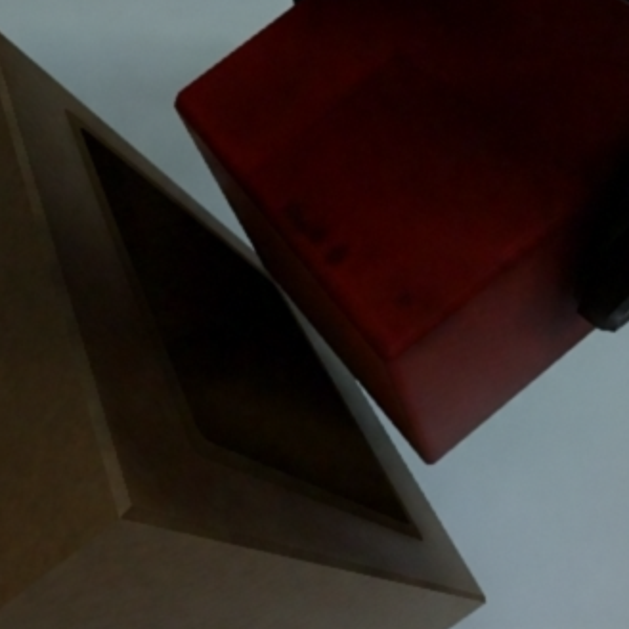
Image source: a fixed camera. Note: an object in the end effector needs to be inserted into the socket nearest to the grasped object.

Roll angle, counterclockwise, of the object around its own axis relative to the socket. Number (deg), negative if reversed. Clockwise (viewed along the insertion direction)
9

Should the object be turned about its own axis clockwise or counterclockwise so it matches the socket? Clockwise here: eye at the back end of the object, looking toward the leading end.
clockwise

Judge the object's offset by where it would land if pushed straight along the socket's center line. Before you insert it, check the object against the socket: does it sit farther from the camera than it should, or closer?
Farther

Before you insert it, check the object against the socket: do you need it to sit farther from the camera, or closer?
Closer

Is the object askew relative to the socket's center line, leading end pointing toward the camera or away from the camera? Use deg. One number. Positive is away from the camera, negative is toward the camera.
-13

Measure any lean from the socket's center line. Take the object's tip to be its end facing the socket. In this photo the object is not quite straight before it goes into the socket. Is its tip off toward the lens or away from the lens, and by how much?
Toward the lens, 13°

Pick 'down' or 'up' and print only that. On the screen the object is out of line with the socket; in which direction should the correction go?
up

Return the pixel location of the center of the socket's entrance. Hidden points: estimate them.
[251, 332]

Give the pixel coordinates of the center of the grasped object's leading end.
[303, 298]

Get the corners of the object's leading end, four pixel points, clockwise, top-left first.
[152, 91], [385, 362], [429, 470], [263, 266]

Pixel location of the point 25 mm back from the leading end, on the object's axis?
[435, 196]

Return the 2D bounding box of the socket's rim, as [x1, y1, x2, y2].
[75, 120, 412, 526]

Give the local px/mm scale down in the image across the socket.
7.0

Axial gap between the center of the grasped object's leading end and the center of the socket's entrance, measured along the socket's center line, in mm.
8.6 mm

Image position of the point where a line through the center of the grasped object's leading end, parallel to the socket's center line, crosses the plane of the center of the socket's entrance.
[257, 333]

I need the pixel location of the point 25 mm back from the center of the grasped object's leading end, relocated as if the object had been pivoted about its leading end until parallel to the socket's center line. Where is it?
[441, 191]

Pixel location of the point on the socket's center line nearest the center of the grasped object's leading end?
[298, 296]
